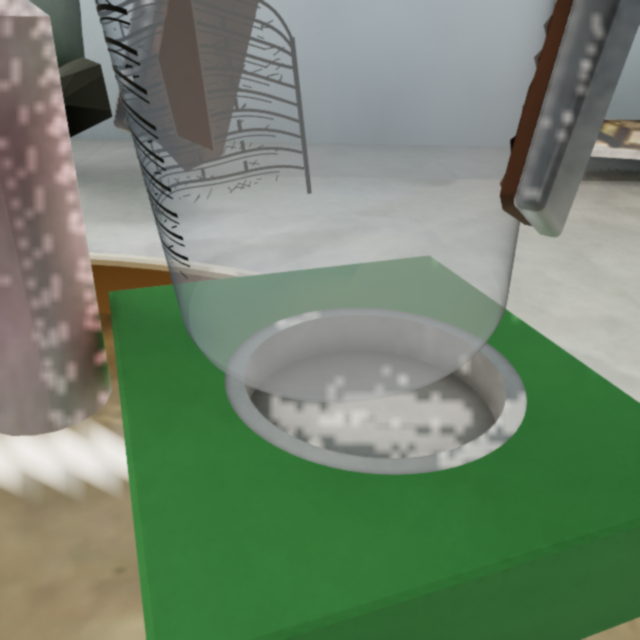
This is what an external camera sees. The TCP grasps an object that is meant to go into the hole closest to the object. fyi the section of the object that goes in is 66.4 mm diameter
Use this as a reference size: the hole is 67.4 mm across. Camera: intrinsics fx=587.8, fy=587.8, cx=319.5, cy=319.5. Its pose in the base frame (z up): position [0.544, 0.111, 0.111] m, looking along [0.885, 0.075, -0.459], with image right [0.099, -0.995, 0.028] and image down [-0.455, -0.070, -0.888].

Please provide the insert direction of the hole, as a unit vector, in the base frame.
[0.00, 0.00, -1.00]
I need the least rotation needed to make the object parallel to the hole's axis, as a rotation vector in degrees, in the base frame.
[4, 12, 0]
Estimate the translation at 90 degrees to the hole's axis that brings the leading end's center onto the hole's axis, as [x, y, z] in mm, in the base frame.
[18.8, -8.4, 0.0]
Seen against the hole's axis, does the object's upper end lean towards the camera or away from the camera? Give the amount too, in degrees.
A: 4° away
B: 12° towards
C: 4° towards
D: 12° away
B
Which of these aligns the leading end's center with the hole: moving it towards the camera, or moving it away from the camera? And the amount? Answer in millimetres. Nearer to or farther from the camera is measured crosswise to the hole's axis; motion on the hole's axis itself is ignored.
away, 18.8 mm
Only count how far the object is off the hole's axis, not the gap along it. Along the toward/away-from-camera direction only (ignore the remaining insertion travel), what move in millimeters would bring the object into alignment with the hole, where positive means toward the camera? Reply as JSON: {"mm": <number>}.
{"mm": -18.8}
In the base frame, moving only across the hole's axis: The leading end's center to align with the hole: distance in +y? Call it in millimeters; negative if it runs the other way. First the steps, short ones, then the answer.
Move right ≈ 8.5 mm, along [0.01, -1.00, 0.00]
Move away from the camera ≈ 18.8 mm, along [1.00, 0.01, 0.00]
y: 8.5 × -1.0 + 18.8 × 0.01 = -8.3 mm
Answer: -8.3
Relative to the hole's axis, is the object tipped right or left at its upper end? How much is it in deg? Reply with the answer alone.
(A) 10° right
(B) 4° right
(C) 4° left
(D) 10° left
C
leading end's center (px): (342, 293)
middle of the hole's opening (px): (373, 372)
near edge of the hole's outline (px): (371, 457)
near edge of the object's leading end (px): (332, 407)
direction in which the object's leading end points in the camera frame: [0.07, 0.78, 0.62]
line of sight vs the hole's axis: 58°
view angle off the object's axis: 54°
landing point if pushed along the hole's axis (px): (336, 412)
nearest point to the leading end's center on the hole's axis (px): (382, 263)
